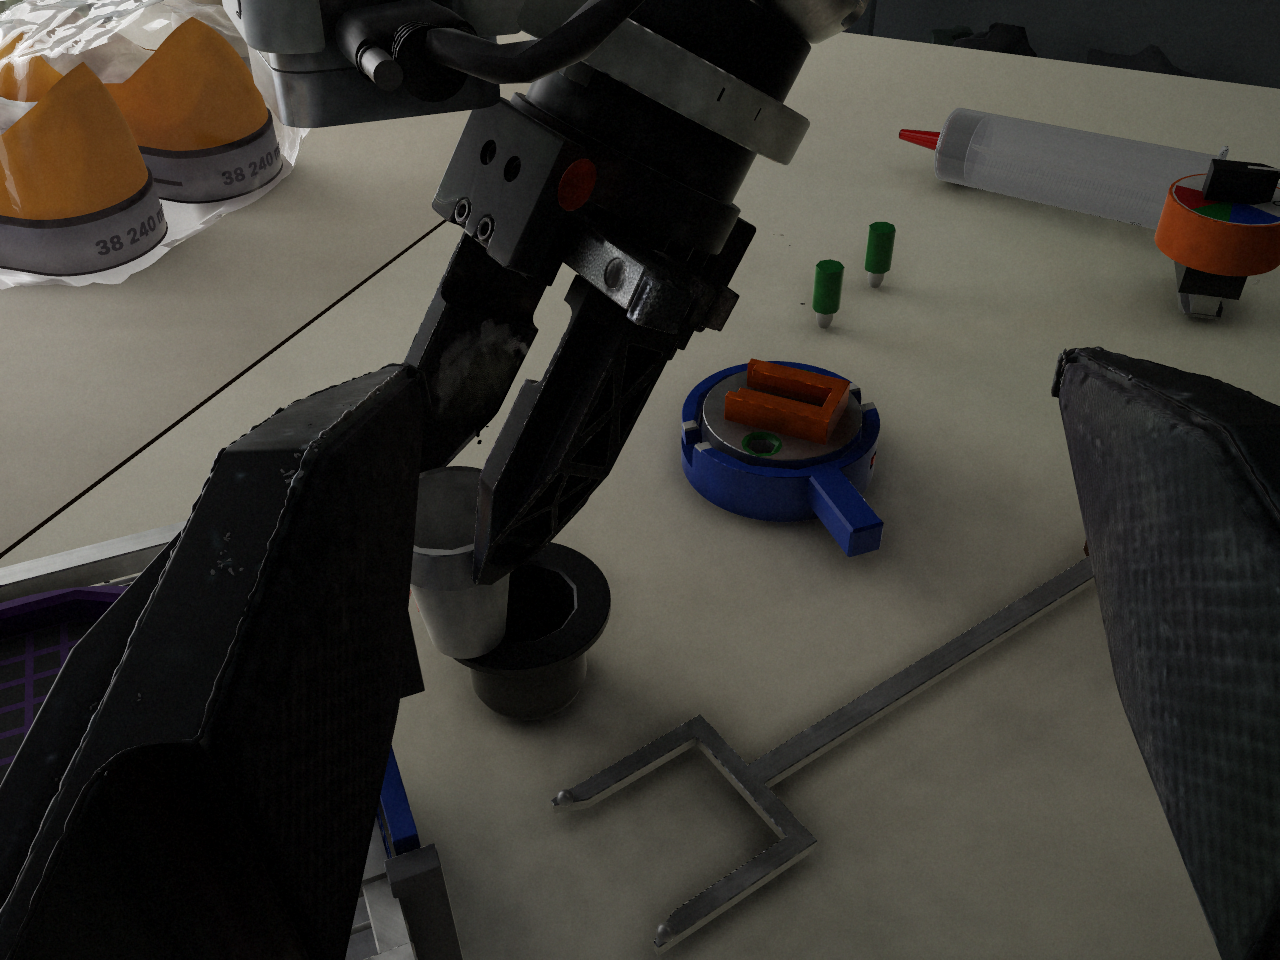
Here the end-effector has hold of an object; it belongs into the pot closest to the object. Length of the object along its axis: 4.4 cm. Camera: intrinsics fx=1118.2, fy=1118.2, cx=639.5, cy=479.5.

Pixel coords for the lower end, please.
(468, 630)
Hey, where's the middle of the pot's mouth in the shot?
(520, 600)
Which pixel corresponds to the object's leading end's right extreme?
(506, 625)
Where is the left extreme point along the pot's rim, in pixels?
(465, 608)
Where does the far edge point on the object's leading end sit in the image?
(465, 603)
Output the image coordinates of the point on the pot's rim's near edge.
(527, 640)
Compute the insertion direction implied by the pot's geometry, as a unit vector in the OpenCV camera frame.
[0.02, 0.77, 0.64]
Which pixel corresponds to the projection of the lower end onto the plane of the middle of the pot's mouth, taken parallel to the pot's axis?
(468, 633)
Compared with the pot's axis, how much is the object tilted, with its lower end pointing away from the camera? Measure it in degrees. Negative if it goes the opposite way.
+1
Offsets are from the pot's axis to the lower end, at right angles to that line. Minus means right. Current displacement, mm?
15.1 mm
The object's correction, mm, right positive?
15.1 mm
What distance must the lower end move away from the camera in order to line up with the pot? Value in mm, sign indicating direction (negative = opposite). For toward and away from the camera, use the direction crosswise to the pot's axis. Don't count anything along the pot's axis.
+9.5
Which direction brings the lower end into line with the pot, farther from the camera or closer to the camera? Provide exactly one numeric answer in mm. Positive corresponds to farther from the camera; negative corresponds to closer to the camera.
+9.5
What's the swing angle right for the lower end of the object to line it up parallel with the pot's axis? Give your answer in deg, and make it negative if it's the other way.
0
